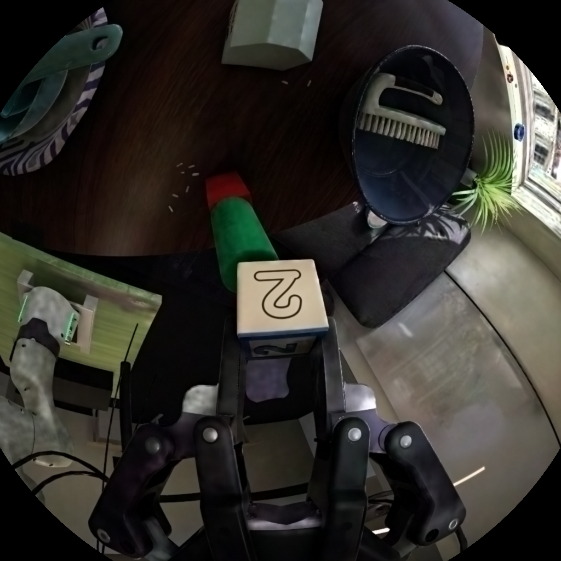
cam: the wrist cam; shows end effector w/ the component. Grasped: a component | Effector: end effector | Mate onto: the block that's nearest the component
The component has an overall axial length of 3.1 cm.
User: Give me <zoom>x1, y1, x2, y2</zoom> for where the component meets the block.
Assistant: <zoom>160, 200, 350, 390</zoom>
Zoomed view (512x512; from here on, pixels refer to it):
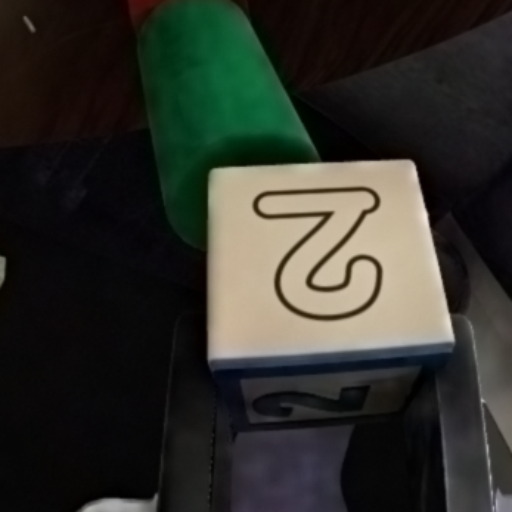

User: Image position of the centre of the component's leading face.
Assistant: (309, 220)

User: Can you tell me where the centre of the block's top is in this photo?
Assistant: (248, 199)

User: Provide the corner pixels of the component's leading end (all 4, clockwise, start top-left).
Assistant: (208, 165), (414, 156), (387, 261), (225, 271)

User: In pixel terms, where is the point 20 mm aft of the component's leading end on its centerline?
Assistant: (321, 329)

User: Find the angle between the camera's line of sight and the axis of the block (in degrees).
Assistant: 43

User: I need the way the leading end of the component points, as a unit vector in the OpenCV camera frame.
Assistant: [-0.10, -0.82, 0.57]

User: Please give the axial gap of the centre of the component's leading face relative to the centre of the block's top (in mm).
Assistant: 8.8

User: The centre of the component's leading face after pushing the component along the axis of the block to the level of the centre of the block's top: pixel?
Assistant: (294, 186)

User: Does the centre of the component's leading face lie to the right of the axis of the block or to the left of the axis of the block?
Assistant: right

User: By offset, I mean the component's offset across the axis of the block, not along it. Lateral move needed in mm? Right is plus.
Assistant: -8.3 mm

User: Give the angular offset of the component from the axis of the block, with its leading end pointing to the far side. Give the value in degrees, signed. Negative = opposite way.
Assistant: -8

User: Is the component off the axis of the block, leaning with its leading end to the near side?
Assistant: yes

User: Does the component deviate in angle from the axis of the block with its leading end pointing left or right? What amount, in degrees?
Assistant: 15° right

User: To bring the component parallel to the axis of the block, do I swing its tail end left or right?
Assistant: right
